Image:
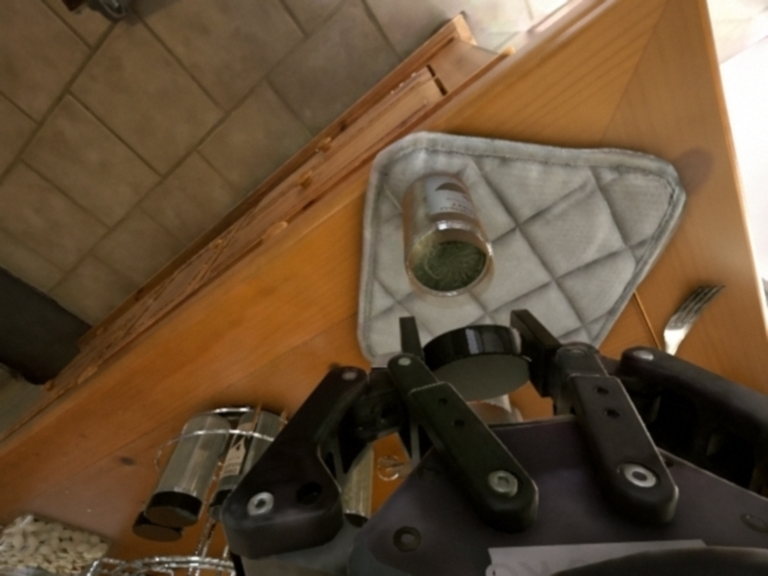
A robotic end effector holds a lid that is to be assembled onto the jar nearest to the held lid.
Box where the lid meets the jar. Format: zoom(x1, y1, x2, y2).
zoom(320, 180, 600, 460)
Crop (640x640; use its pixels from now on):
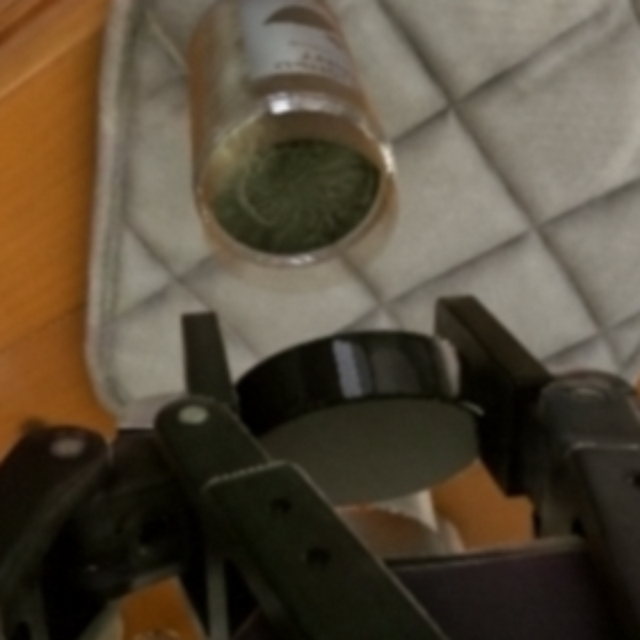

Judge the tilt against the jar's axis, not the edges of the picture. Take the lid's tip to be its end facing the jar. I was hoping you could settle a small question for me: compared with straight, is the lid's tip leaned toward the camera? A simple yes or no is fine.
Yes

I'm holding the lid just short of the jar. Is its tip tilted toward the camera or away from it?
Toward the camera.

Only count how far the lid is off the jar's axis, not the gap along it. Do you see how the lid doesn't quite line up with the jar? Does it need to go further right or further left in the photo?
It needs to go further left.

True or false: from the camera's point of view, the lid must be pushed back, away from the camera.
False

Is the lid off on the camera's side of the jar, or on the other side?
the other side
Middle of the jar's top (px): (299, 219)
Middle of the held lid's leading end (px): (346, 397)
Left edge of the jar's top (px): (203, 240)
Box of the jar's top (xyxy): [202, 134, 399, 294]
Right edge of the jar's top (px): (399, 198)
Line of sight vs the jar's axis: 35 degrees
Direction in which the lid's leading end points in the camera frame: [-0.05, -0.77, 0.63]
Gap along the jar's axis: 0.0347 m
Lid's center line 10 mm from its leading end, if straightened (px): (355, 439)
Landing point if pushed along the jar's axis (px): (319, 278)
